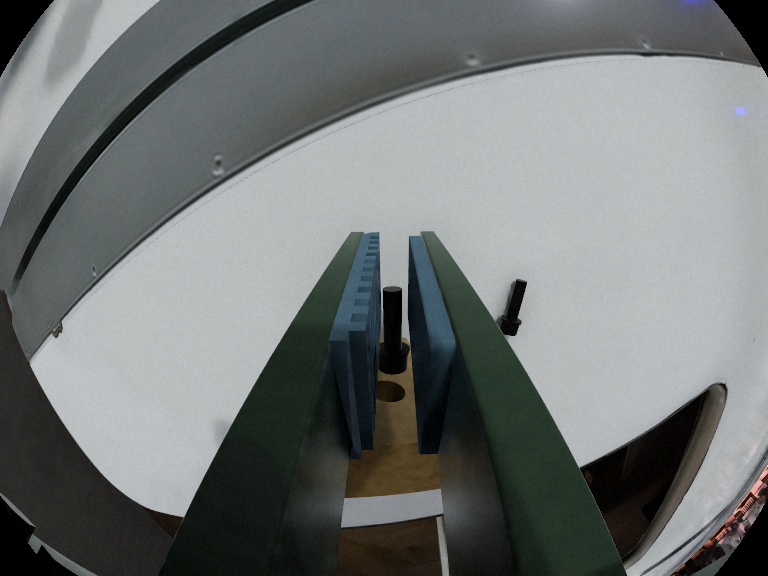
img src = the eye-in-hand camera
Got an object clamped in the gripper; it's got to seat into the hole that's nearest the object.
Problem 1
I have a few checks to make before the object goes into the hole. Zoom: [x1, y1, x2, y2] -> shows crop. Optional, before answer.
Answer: [260, 250, 460, 450]
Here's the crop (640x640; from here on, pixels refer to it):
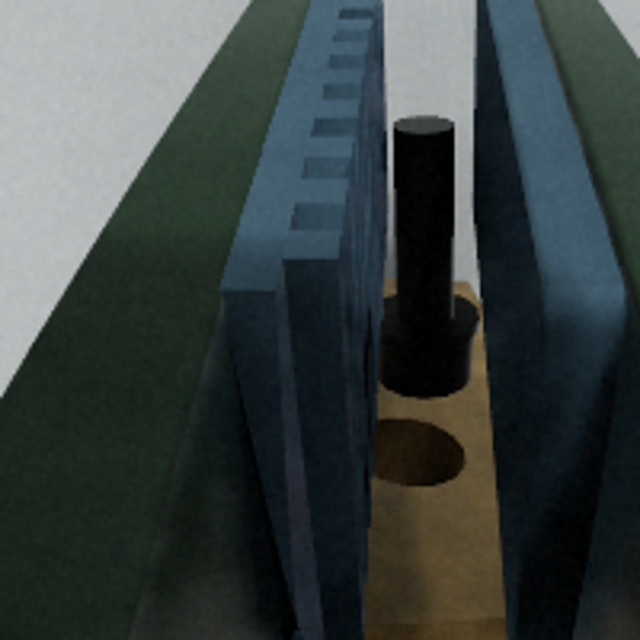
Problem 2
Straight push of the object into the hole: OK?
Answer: Not yet. Tilt the object's rear end 9° right, pivoting on its leading end. Shift the object 0.0026 m away from the camera. Then push it straight in.
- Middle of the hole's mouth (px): (408, 450)
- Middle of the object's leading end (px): (424, 373)
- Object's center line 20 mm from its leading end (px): (423, 160)
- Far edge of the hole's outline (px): (414, 419)
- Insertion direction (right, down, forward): [-0.14, 0.95, 0.28]
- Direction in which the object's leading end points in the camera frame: [0.01, 0.96, 0.28]
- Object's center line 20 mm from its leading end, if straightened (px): (462, 162)
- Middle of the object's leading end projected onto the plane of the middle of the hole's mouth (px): (407, 466)
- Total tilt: 9°
